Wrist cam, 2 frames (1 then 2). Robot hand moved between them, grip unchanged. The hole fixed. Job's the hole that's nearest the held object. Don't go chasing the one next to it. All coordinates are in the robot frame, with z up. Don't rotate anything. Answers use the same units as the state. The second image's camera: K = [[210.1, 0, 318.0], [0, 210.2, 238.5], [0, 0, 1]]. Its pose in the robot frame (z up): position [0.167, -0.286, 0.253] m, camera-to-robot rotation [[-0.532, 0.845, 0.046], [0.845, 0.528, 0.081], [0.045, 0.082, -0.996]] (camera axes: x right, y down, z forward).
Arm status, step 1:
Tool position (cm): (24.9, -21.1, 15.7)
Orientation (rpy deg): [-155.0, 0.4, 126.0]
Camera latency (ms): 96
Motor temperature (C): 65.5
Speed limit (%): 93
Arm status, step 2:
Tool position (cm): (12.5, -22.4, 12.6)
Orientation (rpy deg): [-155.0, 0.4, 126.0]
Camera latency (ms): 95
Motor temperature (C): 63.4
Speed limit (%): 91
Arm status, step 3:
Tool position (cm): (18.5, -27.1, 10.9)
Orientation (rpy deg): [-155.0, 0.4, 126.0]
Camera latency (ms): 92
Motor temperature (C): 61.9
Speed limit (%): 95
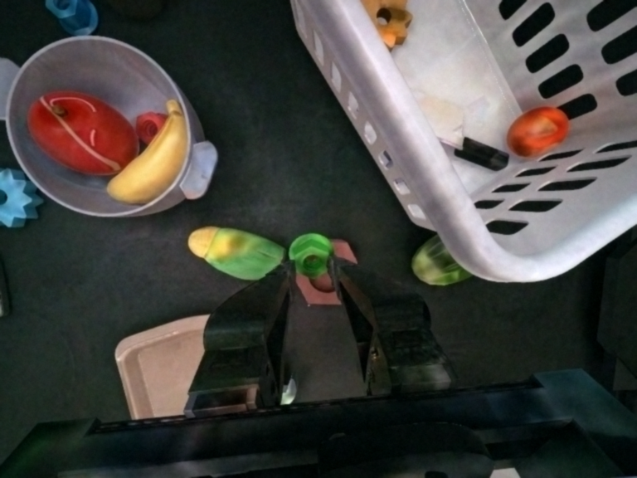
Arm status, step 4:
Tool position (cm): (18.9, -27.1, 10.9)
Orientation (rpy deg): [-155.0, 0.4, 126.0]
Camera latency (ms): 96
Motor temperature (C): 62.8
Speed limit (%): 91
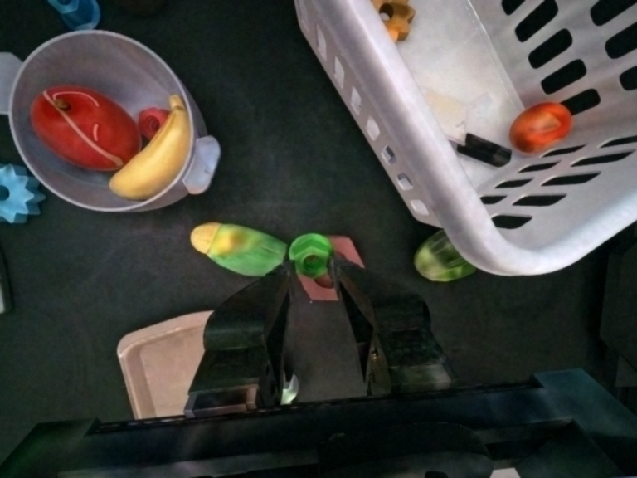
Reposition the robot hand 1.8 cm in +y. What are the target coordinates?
(18.9, -25.3, 10.9)

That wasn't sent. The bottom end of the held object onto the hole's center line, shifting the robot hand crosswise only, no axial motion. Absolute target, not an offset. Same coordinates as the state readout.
(19.5, -24.8, 10.9)
